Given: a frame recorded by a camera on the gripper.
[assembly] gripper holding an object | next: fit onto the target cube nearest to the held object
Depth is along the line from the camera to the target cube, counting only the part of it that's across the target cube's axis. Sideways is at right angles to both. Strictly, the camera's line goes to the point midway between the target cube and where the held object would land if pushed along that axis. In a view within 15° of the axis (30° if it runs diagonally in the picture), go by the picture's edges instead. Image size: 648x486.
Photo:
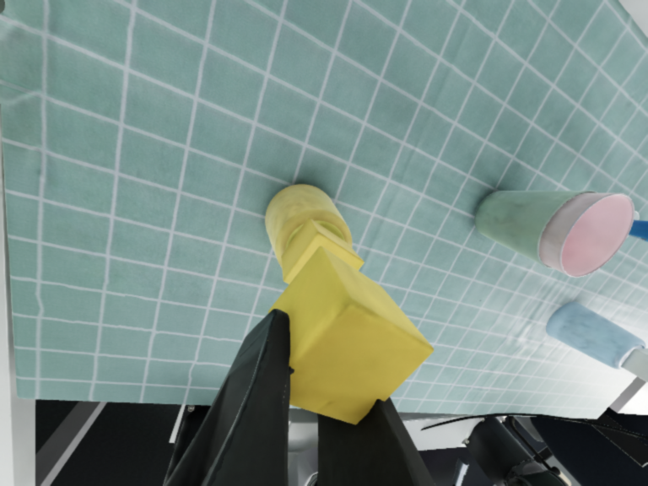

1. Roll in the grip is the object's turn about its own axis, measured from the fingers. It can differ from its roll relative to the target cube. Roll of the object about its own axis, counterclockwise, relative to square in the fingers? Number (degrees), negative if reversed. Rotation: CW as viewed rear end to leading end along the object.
-1.3
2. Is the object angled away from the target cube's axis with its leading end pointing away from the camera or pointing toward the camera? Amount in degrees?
Toward, 0.5°
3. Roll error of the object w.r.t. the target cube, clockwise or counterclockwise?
Clockwise
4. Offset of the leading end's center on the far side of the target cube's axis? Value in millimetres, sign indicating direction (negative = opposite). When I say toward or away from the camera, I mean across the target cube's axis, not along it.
-8
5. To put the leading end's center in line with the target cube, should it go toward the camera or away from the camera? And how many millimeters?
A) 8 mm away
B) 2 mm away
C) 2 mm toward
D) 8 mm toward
A
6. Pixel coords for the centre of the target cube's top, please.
(325, 271)
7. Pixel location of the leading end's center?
(327, 298)
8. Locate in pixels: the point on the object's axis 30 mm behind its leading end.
(350, 358)
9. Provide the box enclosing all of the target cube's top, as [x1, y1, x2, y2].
[282, 231, 365, 306]
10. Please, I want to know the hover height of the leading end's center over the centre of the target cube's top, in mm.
34 mm
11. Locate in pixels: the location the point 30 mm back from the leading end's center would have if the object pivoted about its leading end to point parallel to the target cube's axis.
(350, 357)
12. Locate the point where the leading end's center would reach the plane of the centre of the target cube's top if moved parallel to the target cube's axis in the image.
(313, 263)
